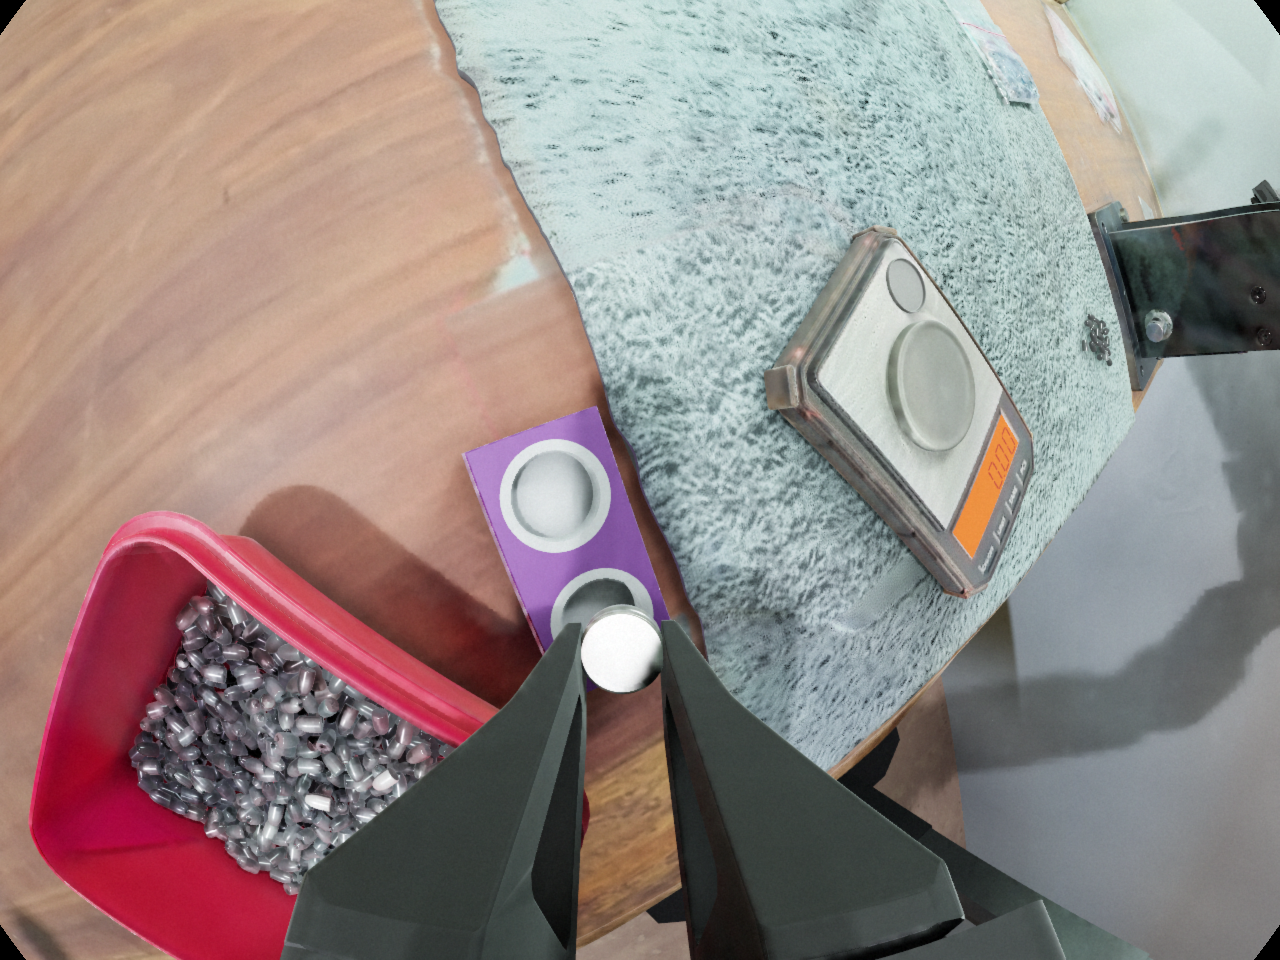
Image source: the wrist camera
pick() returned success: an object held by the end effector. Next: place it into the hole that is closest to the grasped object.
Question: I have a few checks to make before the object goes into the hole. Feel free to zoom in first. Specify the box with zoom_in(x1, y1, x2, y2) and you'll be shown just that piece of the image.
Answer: zoom_in(510, 520, 700, 710)
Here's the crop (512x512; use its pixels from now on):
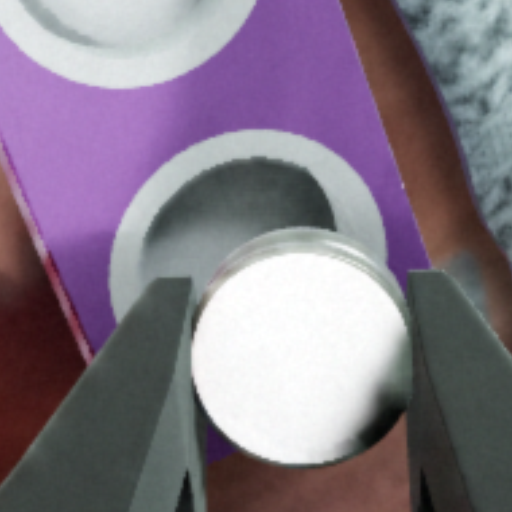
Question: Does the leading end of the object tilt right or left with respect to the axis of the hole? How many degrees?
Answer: 19 degrees right
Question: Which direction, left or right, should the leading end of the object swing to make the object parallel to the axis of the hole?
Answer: Left
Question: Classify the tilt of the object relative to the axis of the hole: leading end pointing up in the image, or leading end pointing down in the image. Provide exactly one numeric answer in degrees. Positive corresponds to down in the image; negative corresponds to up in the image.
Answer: +8
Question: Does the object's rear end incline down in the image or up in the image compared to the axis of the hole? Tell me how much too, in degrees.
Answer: 8 degrees up
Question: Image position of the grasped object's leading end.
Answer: [303, 330]
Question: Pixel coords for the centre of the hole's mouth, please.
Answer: [251, 270]
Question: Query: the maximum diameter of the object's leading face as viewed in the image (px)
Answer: 214
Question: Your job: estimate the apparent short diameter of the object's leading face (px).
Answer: 205
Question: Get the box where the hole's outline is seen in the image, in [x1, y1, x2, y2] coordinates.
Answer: [137, 157, 360, 379]
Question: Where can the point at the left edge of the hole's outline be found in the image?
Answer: [137, 280]
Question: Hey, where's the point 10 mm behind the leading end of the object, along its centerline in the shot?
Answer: [301, 358]
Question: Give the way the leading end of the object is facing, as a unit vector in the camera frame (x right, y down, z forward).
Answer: [-0.02, 0.10, 0.99]
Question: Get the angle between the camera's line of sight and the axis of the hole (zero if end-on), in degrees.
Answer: 24
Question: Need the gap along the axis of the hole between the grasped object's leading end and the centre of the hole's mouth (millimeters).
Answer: 15
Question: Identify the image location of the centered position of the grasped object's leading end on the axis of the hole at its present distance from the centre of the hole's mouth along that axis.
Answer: [307, 324]
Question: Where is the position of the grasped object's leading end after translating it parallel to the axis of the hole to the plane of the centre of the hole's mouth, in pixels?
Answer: [248, 275]
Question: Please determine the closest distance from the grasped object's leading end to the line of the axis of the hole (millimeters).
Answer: 1
